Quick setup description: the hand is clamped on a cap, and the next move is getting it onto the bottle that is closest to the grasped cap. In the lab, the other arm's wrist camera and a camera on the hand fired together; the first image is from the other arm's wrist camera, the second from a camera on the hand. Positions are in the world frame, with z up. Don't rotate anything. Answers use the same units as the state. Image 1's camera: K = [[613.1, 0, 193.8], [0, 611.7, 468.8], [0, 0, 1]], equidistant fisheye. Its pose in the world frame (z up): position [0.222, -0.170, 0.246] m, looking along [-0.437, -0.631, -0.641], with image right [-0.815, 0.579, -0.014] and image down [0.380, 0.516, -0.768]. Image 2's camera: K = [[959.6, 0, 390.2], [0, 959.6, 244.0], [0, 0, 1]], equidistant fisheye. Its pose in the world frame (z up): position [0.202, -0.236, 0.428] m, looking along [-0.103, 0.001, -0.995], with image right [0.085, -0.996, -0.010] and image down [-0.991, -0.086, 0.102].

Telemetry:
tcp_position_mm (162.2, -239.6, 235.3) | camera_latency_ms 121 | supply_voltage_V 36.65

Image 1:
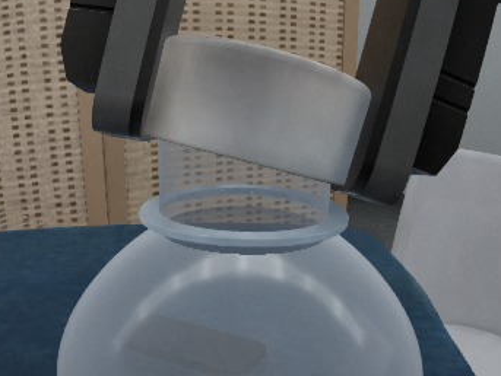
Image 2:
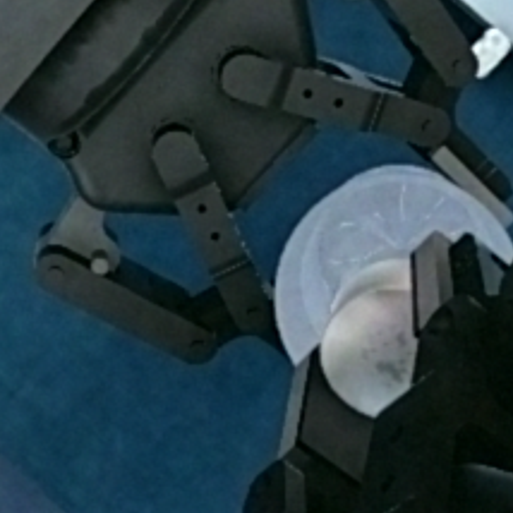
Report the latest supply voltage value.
36.65 V
